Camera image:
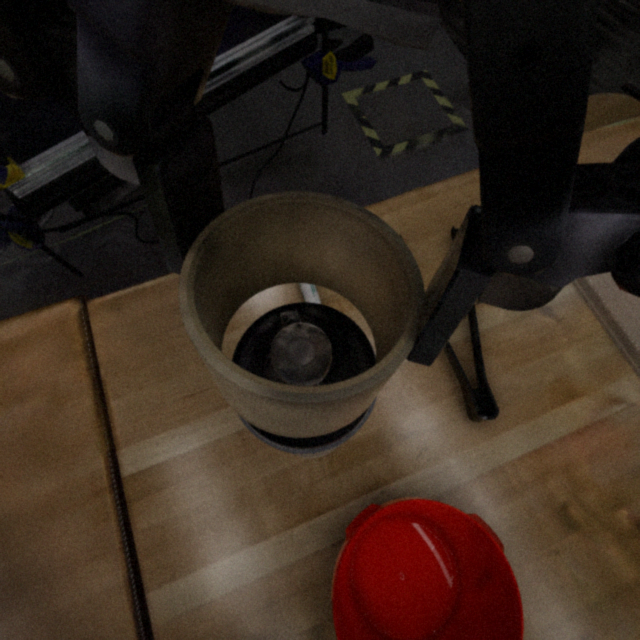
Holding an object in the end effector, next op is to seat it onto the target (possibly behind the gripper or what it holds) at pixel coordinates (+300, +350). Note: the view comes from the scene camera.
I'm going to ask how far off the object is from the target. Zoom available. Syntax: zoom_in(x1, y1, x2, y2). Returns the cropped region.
zoom_in(190, 160, 450, 420)
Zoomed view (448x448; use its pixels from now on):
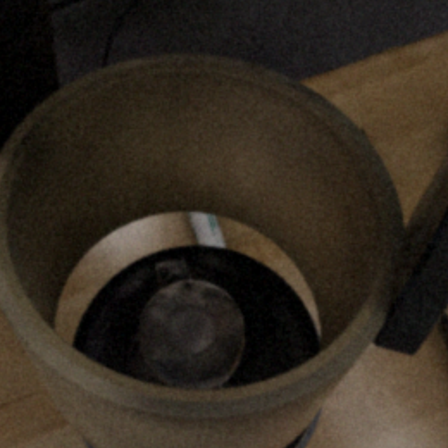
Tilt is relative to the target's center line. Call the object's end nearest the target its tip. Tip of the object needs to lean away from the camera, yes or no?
Yes
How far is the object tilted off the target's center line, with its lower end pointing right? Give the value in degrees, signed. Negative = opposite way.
-5
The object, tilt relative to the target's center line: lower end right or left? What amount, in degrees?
Left, 5°
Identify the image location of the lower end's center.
(189, 324)
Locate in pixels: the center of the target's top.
(190, 327)
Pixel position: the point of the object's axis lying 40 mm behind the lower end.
(198, 228)
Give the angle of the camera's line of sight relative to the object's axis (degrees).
22°
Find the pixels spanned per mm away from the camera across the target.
4.4
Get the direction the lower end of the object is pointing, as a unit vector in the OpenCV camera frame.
[-0.08, 0.45, 0.89]
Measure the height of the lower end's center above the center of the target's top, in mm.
5 mm
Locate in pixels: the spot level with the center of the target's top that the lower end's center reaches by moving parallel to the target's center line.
(190, 330)
